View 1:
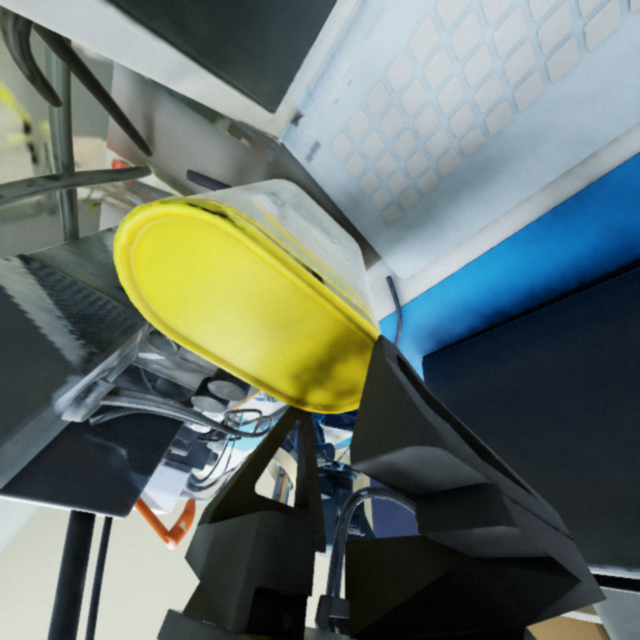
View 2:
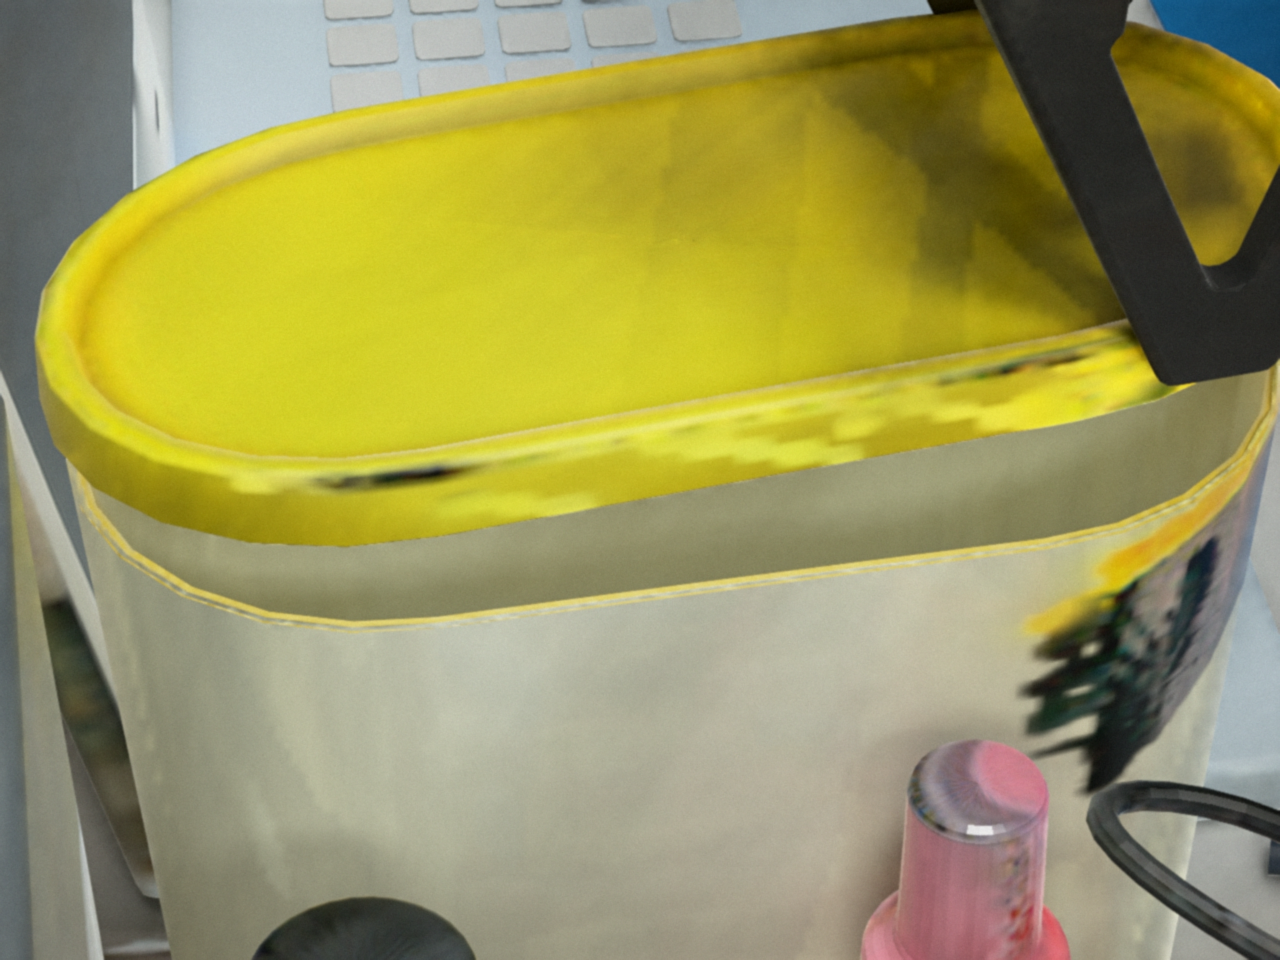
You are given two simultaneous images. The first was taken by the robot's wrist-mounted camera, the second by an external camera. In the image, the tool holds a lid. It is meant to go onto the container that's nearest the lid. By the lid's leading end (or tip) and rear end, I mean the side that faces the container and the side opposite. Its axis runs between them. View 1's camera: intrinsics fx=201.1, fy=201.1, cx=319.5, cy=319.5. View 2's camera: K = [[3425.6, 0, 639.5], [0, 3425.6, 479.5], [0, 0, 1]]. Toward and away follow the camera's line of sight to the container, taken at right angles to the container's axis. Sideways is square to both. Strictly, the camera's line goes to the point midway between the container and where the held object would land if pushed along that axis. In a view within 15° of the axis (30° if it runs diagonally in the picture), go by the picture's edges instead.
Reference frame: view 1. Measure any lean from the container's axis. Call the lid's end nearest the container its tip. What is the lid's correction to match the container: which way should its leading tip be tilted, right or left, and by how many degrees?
Left, 2 degrees
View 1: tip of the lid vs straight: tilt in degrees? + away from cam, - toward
+5°
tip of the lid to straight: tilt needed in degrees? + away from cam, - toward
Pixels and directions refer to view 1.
-5°
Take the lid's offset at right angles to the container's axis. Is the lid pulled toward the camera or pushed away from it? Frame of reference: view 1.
pushed
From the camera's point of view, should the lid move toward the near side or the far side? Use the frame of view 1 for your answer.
Toward the near side.
